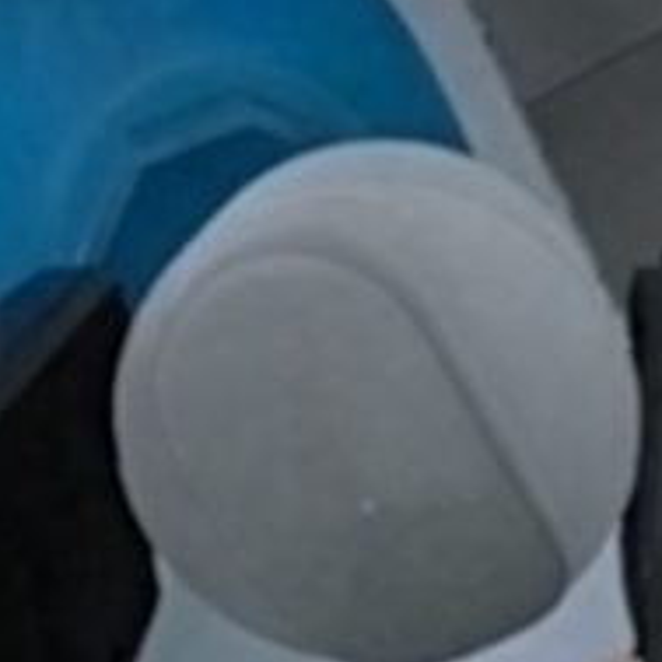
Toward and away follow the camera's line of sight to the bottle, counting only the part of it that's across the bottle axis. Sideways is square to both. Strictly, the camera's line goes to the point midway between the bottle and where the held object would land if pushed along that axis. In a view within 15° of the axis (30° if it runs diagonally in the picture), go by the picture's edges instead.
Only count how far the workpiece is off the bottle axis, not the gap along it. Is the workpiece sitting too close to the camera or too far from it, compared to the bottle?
Too far
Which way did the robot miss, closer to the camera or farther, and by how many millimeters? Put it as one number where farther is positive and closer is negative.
+6.7 mm
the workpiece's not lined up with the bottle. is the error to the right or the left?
to the right
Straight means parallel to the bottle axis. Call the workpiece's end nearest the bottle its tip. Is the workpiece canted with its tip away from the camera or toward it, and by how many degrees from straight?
Tip away from the camera, 8°
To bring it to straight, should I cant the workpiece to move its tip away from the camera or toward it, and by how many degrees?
Tip toward the camera, 8°
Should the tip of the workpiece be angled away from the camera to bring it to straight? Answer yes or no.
no
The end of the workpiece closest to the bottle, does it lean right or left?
It leans right.
